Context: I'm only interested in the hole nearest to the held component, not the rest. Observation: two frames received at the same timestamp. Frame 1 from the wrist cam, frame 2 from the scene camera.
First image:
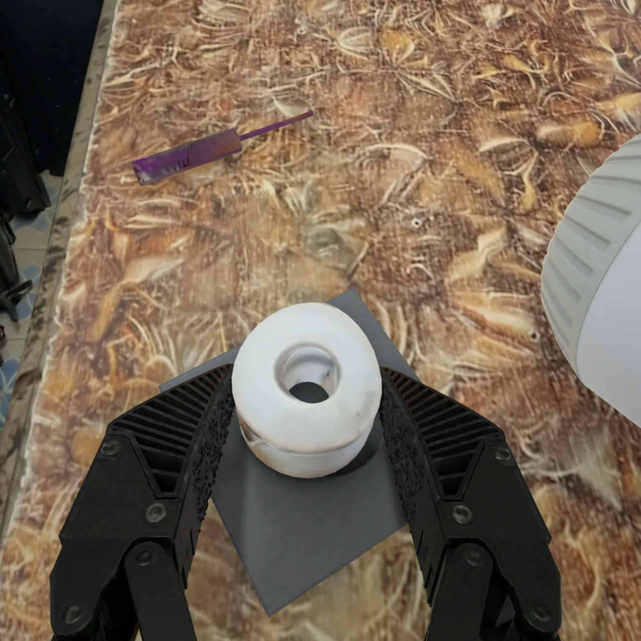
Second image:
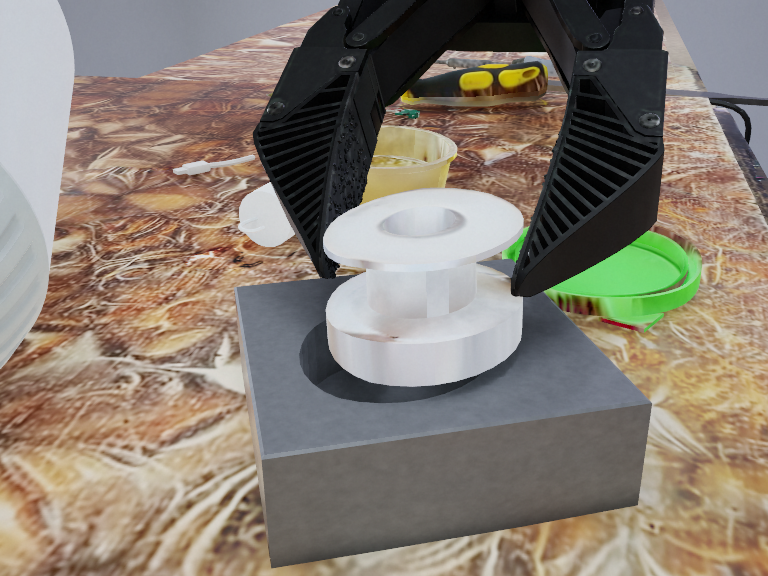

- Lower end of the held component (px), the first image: (308, 404)
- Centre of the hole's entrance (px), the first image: (326, 404)
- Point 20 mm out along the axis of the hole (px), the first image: (329, 386)
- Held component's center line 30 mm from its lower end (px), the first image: (311, 372)
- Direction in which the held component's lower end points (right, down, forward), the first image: [-0.06, 0.50, 0.87]
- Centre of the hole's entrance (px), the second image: (391, 348)
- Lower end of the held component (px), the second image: (420, 331)
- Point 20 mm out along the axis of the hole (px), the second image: (391, 279)
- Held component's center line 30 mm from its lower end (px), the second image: (417, 225)
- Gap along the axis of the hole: 5.4 mm
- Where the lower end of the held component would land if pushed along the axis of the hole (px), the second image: (420, 348)
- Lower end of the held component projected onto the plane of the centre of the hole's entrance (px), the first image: (307, 409)
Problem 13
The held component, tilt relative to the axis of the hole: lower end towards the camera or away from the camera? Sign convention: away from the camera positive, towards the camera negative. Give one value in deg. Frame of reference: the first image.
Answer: -2
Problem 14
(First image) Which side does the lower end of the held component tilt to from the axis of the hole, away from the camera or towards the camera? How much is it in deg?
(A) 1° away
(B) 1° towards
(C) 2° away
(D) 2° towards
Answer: D
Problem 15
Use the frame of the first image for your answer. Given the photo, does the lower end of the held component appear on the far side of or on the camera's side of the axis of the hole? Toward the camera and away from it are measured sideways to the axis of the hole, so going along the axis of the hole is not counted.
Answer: Camera's side
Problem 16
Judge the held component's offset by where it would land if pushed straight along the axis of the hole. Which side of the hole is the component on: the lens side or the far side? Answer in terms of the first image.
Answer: the lens side
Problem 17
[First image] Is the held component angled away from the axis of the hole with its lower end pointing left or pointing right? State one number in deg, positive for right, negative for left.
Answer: -1
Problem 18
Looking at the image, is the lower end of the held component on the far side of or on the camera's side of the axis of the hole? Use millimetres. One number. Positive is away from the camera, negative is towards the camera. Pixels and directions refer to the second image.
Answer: -0.3
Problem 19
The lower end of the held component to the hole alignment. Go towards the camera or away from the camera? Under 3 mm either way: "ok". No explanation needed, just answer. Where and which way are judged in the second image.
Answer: ok
